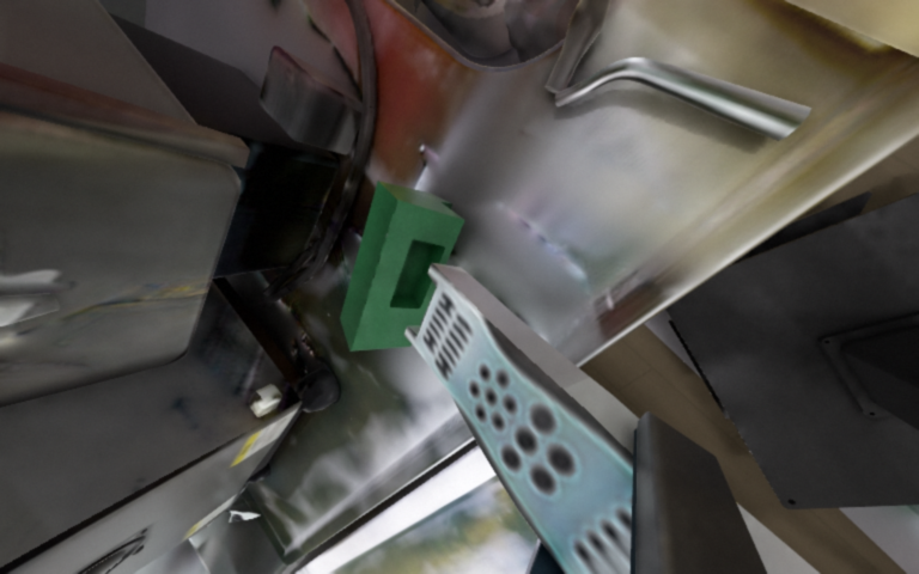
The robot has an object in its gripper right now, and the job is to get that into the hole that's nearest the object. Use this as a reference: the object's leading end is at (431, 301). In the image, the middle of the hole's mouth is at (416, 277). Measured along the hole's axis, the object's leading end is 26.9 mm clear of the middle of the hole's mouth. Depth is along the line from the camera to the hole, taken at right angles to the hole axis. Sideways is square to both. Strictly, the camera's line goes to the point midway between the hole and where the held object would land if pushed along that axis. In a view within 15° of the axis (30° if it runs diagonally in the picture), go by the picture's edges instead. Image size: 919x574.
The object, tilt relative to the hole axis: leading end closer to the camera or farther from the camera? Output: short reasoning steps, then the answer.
Leading end at (431, 301)
50 mm back along its center line: (477, 353)
If it were straight, that would be at (470, 355)
The difference has a component of 2.5 px farther from the camera
At about 0.95 px/mm, that's 2.5 / 0.95 = 2.6 mm
Its rear end leans asin(2.6 / 50) = 3° that way, so its leading end points closer to the camera
=> closer

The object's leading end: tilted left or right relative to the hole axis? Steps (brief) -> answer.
Leading end at (431, 301)
50 mm back along its center line: (477, 353)
If it were straight, that would be at (470, 355)
The difference has a component of 6.8 px right
At about 1.87 px/mm, that's 6.8 / 1.87 = 3.6 mm
Its rear end leans asin(3.6 / 50) = 4° that way, so its leading end points left
=> left
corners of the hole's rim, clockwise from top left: (412, 239), (446, 246), (420, 308), (387, 308)
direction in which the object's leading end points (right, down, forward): [-0.57, -0.53, 0.63]
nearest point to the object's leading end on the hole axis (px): (432, 298)
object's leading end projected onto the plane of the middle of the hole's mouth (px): (415, 279)
